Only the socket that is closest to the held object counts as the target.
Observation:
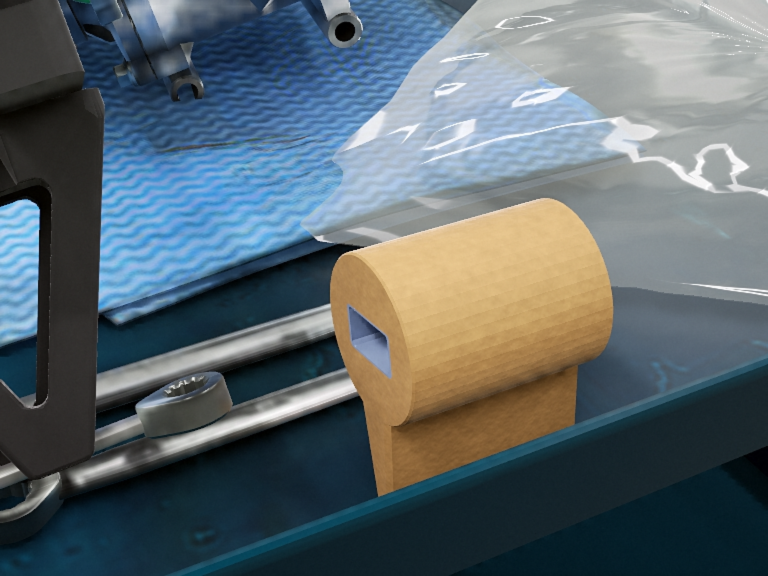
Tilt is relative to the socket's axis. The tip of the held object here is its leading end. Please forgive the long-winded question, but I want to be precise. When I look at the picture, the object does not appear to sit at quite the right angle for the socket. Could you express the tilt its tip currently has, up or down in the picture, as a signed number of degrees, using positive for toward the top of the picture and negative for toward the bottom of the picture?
+4°

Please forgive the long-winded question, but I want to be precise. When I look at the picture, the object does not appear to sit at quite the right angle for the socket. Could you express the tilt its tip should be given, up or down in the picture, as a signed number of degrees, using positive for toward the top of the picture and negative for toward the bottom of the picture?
-4°

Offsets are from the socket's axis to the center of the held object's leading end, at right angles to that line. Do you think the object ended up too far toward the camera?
No

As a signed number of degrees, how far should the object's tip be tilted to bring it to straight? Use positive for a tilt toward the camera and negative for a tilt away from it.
-8°

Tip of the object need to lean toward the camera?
No

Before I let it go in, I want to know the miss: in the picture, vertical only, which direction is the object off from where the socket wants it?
Down

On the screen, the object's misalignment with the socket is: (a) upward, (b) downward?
(b) downward
